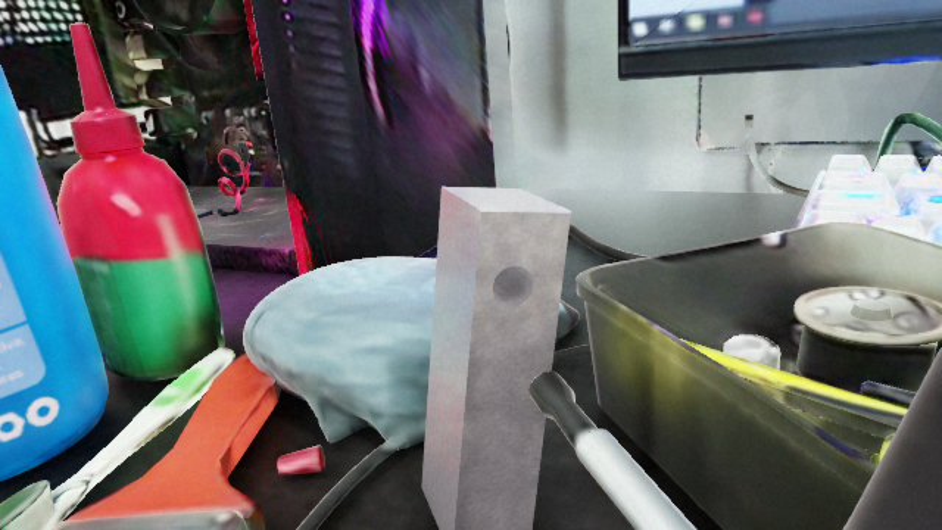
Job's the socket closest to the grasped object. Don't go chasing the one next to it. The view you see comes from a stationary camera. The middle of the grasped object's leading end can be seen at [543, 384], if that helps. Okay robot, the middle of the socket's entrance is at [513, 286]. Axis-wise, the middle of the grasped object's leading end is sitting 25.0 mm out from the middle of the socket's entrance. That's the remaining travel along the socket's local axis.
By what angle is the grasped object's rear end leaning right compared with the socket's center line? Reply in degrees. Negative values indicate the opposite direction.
7

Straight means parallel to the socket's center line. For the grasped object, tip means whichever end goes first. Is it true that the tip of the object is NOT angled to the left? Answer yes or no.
no

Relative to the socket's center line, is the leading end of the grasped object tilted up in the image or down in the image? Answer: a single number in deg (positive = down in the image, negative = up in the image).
-12

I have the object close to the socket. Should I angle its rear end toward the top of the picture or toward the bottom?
Top

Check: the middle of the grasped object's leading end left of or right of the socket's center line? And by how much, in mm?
Left, 4.8 mm

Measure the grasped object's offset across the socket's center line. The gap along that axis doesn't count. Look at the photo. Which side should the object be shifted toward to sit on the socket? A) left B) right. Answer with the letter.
B

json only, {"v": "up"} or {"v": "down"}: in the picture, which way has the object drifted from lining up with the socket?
{"v": "down"}
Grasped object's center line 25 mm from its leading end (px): [639, 498]
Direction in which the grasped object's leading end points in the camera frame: [-0.42, -0.46, 0.78]
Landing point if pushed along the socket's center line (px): [490, 327]
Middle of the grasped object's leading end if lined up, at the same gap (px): [571, 334]
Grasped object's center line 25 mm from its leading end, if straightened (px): [626, 472]
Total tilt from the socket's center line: 14°
